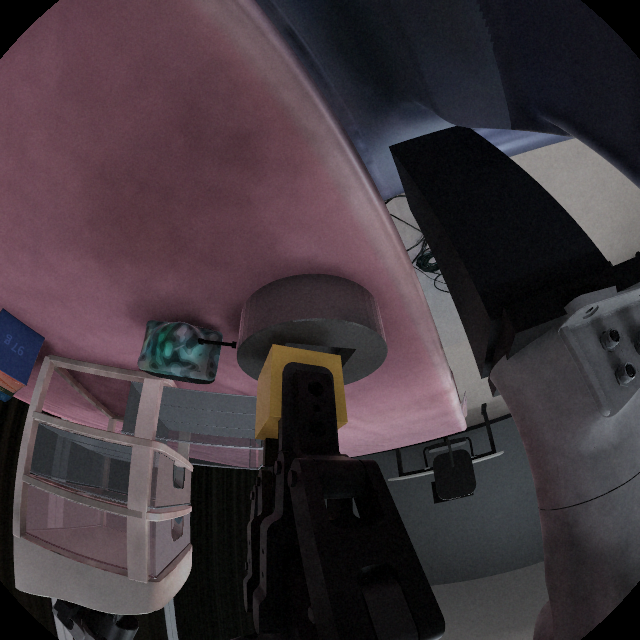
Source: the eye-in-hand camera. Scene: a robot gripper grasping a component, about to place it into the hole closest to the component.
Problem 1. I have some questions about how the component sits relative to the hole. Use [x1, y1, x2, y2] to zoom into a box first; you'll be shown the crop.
[190, 270, 400, 480]
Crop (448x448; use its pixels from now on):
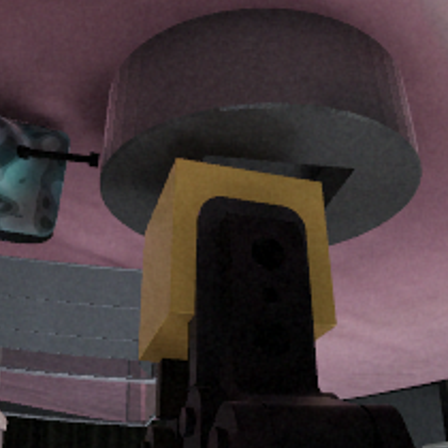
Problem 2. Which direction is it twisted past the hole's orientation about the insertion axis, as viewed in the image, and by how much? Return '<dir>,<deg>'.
clockwise,6
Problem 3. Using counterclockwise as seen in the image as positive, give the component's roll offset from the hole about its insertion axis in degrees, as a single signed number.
-6
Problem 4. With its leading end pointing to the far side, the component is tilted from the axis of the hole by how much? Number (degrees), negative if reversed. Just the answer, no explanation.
4
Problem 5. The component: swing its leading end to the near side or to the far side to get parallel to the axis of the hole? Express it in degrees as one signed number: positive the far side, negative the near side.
-4
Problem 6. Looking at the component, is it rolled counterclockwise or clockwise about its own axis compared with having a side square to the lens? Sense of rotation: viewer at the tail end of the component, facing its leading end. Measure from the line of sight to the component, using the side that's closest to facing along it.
Clockwise
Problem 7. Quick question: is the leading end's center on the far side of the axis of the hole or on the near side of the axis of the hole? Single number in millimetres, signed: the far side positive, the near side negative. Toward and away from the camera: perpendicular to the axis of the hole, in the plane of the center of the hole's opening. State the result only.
-18
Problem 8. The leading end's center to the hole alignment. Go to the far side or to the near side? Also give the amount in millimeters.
18 mm to the far side
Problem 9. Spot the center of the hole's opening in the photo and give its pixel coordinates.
[261, 199]
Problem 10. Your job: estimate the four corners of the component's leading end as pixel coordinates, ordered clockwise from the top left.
[176, 157], [321, 181], [267, 249], [144, 232]
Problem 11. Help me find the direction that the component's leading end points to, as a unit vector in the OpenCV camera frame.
[-0.05, -0.77, 0.64]
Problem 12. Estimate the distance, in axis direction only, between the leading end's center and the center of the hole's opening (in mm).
11
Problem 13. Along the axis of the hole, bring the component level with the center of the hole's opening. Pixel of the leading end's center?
[226, 167]
